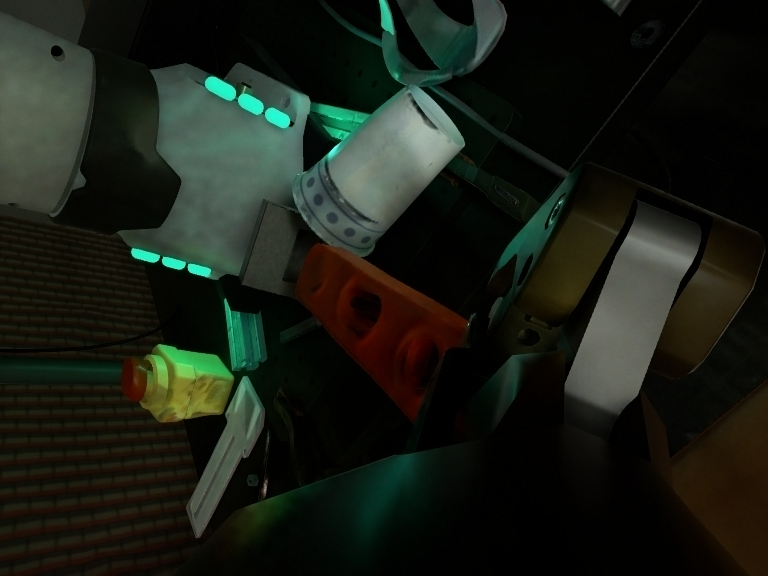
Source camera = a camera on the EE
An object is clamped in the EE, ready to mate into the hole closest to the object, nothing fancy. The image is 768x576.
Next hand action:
Swing the object's back end 10° left and 6° up in the image, pivoting on its leading end. Then push it straight in.
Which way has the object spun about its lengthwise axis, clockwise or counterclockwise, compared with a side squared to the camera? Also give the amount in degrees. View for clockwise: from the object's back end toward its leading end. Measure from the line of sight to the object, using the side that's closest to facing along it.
counterclockwise, 20°
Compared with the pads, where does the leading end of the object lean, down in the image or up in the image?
down
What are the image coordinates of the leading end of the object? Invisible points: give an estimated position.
[314, 269]
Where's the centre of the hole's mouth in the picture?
[303, 257]
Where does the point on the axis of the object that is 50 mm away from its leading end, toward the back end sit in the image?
[349, 296]
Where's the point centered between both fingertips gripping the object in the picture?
[466, 391]
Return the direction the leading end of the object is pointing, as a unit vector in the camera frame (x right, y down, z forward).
[-0.49, -0.33, 0.80]
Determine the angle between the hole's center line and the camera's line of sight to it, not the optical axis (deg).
15°
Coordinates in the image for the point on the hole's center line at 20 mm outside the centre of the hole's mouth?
[309, 263]
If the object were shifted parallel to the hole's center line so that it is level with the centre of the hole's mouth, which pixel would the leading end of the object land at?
[303, 257]
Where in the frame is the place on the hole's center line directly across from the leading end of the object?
[314, 269]
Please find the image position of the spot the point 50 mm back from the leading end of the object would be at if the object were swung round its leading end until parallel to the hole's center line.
[333, 289]
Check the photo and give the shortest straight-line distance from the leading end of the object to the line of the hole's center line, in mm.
0.1 mm
